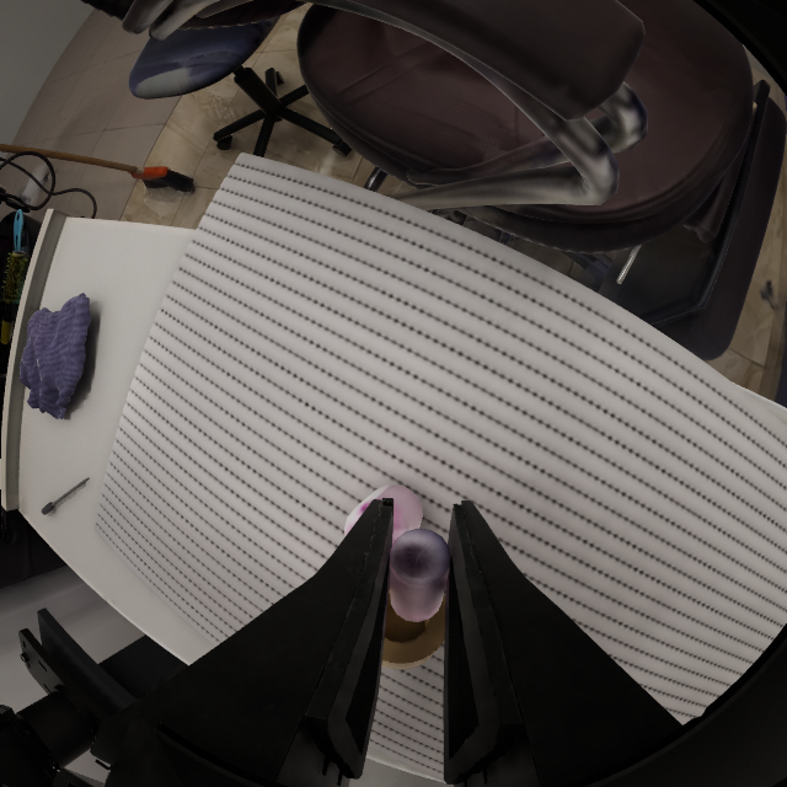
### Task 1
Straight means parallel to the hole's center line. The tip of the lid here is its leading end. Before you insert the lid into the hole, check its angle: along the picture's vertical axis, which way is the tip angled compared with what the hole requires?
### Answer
Down
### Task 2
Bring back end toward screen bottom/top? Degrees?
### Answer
Toward screen bottom, 2°
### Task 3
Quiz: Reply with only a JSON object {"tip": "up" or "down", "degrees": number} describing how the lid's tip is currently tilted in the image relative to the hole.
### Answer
{"tip": "down", "degrees": 2}
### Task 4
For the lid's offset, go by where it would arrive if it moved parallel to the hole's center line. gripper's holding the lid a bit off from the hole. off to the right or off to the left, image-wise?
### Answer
to the right
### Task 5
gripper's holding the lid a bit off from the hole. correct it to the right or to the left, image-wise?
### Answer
to the left
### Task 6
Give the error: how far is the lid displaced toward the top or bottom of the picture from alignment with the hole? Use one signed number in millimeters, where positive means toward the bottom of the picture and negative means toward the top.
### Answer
+1 mm
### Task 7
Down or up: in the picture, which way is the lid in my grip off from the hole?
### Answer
down
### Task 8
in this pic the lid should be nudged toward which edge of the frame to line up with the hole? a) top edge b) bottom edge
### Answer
a
